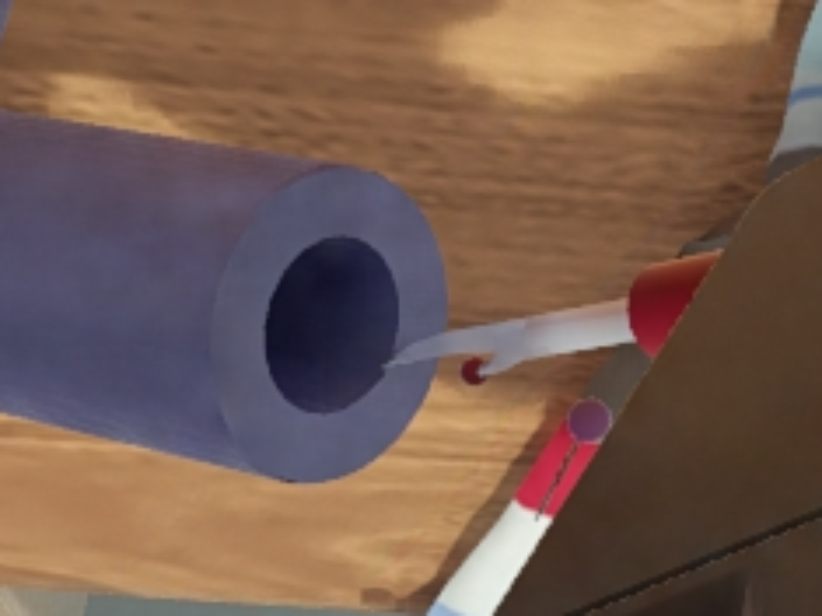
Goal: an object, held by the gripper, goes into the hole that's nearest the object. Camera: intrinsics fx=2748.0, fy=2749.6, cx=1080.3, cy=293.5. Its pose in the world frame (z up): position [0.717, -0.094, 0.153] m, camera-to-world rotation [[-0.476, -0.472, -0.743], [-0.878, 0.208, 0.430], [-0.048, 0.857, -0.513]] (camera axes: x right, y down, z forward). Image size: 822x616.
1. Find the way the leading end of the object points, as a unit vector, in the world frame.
[-0.18, 0.97, -0.19]
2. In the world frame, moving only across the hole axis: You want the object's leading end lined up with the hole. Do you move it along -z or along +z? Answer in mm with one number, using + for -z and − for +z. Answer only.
0
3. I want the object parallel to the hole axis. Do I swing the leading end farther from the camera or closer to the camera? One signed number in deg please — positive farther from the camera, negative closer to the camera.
-13
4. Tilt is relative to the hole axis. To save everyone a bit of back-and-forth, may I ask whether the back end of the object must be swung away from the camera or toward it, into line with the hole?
Away
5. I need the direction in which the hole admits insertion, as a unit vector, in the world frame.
[0.10, 0.94, -0.33]
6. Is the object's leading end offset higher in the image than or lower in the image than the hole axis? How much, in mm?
Lower, 2 mm
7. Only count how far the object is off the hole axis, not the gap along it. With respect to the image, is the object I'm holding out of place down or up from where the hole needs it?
down
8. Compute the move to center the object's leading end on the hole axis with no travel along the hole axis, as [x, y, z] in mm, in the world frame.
[4.3, -0.5, -0.2]
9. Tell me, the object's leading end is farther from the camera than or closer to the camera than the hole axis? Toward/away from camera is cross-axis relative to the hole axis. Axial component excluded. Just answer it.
Farther
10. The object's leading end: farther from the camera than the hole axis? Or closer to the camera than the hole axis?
Farther
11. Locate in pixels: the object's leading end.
(380, 363)
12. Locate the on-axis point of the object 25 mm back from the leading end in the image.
(624, 318)
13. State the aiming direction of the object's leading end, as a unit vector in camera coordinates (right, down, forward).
[-0.75, 0.12, 0.65]
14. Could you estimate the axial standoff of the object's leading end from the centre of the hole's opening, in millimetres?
1 mm
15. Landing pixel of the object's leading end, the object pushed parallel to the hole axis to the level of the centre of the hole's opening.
(371, 361)
